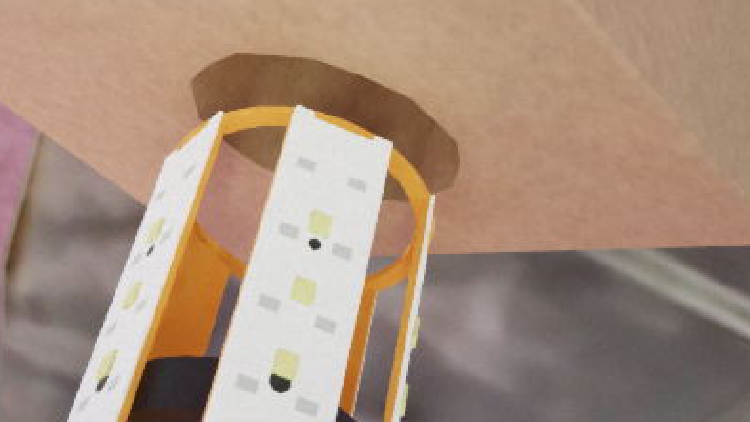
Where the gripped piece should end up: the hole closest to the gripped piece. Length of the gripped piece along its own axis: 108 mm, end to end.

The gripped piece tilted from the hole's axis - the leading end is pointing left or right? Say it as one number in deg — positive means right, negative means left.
-2.9
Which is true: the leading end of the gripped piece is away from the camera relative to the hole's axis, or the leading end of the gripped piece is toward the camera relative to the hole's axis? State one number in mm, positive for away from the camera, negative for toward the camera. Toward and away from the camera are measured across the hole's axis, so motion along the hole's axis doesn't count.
-2
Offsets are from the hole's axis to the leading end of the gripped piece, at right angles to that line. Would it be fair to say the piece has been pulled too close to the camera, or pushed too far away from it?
pulled
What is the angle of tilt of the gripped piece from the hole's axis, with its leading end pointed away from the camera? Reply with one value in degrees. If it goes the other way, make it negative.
+18.5
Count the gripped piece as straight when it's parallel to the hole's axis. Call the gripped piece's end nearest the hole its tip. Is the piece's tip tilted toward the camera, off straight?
No.
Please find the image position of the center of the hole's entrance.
[323, 132]
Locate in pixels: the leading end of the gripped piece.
[298, 205]
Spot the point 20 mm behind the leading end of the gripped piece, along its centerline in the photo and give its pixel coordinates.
[269, 315]
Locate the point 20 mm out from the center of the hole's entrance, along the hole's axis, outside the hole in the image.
[282, 252]
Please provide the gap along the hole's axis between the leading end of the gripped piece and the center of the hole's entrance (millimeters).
13 mm
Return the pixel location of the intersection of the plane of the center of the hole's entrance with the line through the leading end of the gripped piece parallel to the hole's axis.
[325, 127]
